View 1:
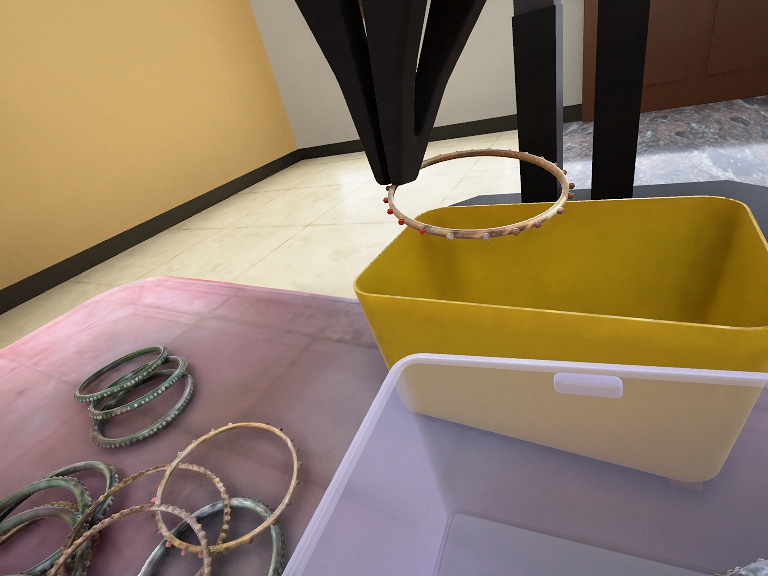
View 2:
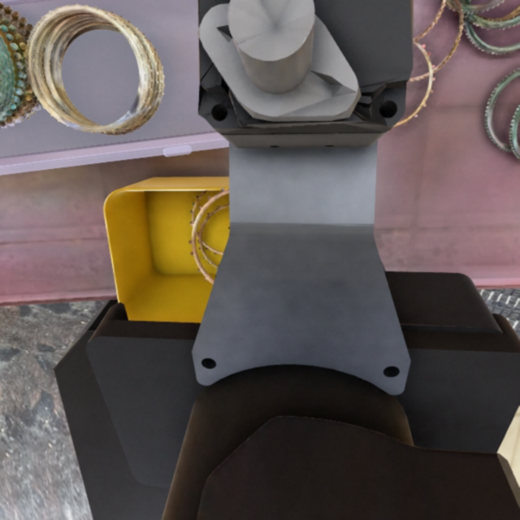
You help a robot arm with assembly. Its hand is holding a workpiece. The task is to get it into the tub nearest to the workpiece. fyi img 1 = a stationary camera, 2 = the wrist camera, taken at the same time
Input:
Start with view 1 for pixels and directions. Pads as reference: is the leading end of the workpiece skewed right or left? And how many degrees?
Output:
Hard to tell from this view: somewhere between 18° left and 11° right. I'd look again from closer, or from another side.
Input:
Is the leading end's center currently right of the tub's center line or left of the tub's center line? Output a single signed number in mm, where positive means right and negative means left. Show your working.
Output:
Leading end at [474, 191], tub at [537, 245]
Gap along the axis ≈ 29.2 mm
Pushed straight in, it lands at [483, 270]
Its miss has a component of 55.8 px left
Scale that way ≈ 2.9 px/mm
Offset = 55.8 / 2.9 = 19.2 mm
Answer: -19.2
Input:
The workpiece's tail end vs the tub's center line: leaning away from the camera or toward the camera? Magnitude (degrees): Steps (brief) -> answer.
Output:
Leading end at [474, 191]
10 mm back along its center line: [474, 160]
If it were straight, that would be at [470, 159]
The difference has a component of 1.4 px toward the camera
At about 0.9 px/mm, that's 1.4 / 0.9 = 1.6 mm
Its tail end leans asin(1.6 / 10) = 9° that way, so its leading end points away from the camera
Answer: 9° toward
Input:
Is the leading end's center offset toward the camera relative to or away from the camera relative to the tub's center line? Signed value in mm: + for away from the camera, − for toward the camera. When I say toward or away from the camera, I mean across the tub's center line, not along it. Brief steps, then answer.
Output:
View 1: leading end at [474, 191], tub at [537, 245]
View 2: leading end at [247, 243], tub at [222, 259]
Let g be the gap along the axis, d the offset away from view 1's camera, and s the offset to the right in view 1
s ≈ -19.2 mm
In view 1 it looks 18.7 mm out along the axis: 0.89 g + 0.45 d + 0.03 s = 18.7
In view 2 it looks -10.1 mm out along the axis: 0.36 g + 0.83 d + 0.43 s = -10.1
Solving: g = 29.2 mm, d = -14.9 mm
Answer: -14.9
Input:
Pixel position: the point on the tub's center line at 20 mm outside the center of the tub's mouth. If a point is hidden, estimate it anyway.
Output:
[535, 194]
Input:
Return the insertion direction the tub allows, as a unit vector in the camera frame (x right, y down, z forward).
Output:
[0.23, 0.84, 0.49]
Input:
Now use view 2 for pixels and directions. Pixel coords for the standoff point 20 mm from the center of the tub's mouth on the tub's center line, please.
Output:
[219, 272]
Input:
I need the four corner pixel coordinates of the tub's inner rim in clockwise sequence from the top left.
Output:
[103, 190], [334, 188], [326, 319], [122, 323]
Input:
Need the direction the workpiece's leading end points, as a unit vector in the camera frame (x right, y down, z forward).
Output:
[0.13, -0.24, 0.96]
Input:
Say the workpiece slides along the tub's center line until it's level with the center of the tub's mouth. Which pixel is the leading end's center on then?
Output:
[247, 226]
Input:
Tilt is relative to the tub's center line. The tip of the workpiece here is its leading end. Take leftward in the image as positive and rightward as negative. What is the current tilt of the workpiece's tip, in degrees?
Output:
-10°
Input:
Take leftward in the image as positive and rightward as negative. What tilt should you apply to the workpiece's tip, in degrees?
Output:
10°
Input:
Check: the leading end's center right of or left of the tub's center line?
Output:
Right
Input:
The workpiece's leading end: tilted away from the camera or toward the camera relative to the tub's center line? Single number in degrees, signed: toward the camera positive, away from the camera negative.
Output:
-6
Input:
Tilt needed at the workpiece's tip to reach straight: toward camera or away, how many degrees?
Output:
Toward, 6°
